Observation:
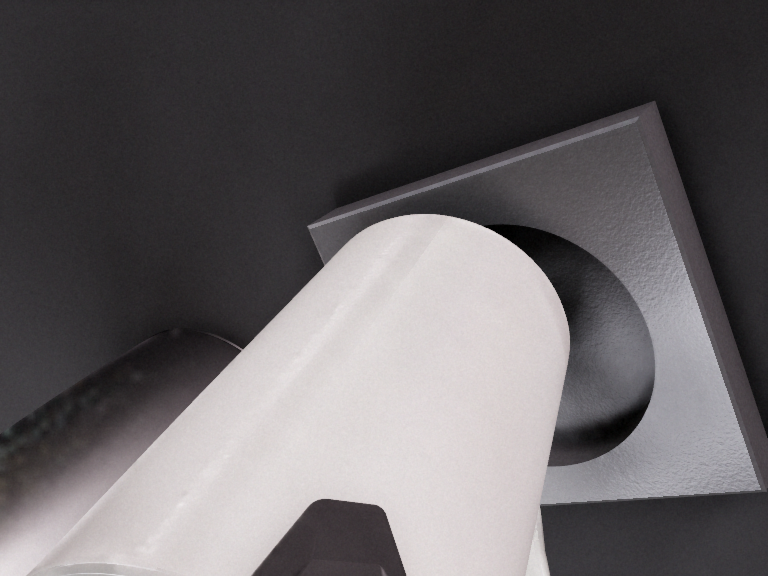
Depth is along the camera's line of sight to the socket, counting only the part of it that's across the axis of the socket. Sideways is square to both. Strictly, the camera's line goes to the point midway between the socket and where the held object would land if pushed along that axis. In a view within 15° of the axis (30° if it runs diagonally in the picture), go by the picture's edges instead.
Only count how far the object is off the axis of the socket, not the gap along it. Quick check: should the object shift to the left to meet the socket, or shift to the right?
It should shift to the right.
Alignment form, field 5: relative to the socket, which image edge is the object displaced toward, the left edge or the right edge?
Left edge
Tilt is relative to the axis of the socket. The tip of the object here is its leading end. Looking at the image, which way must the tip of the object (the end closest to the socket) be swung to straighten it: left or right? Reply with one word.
right
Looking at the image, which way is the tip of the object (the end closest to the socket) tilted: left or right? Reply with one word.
left
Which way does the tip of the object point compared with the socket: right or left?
Left
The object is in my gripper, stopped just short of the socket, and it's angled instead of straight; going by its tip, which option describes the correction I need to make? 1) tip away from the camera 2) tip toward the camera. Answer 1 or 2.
1
